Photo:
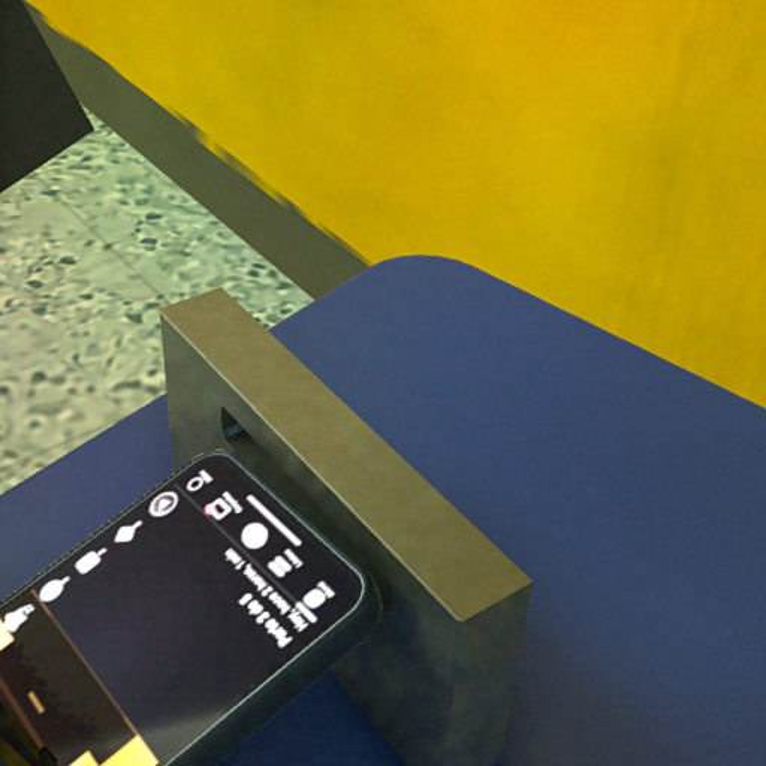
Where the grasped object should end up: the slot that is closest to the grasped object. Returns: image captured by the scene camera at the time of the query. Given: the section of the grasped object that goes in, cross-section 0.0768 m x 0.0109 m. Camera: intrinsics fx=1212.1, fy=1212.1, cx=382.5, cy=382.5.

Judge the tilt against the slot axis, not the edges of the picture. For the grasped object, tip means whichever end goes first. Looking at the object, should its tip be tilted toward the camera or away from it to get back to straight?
away
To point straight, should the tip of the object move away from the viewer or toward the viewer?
away
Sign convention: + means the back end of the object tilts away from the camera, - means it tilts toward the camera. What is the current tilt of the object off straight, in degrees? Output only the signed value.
+12.3
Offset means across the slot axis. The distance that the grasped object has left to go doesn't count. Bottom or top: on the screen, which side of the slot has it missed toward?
bottom
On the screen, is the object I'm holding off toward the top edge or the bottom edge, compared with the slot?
bottom
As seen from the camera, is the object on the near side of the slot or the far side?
near
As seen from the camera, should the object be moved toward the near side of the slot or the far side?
far
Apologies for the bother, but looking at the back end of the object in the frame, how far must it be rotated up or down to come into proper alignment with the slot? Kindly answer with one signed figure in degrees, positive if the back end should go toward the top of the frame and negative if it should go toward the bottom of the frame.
+12.9°
